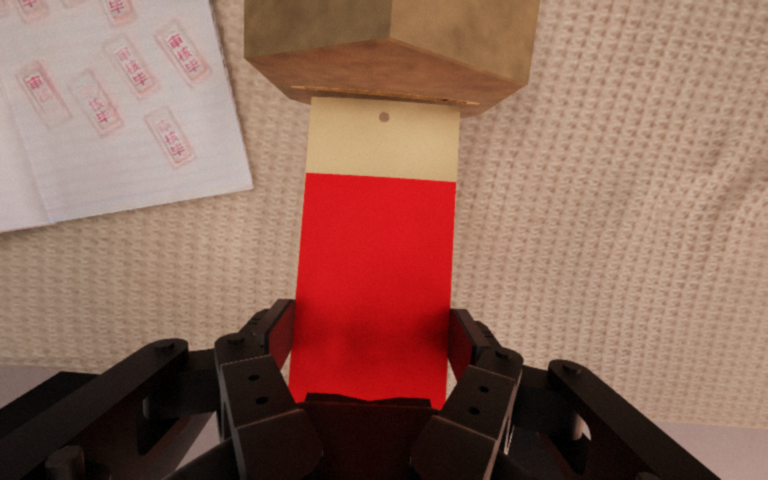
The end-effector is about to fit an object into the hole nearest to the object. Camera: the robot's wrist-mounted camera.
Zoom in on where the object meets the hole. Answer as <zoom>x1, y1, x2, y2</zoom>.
<zoom>140, 30, 540, 430</zoom>
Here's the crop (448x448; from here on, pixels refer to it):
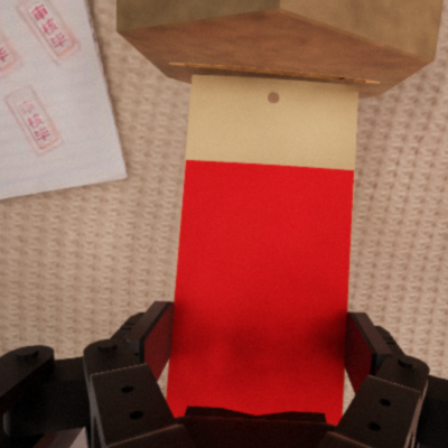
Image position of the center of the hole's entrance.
(275, 71)
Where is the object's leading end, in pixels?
(276, 79)
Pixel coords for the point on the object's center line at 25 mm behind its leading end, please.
(272, 137)
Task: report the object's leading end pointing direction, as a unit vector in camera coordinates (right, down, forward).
[0.06, -1.00, 0.07]
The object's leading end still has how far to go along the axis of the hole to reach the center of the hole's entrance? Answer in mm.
1.6 mm
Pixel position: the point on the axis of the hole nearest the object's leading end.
(274, 75)
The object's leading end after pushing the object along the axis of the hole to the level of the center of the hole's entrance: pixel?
(276, 75)
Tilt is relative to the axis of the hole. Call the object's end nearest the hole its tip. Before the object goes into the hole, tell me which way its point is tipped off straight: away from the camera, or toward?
Away
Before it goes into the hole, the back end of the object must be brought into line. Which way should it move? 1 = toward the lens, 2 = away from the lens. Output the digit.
2
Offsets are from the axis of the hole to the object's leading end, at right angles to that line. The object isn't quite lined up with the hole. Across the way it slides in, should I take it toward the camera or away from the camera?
toward
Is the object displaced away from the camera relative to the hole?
Yes
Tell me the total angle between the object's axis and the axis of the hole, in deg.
14
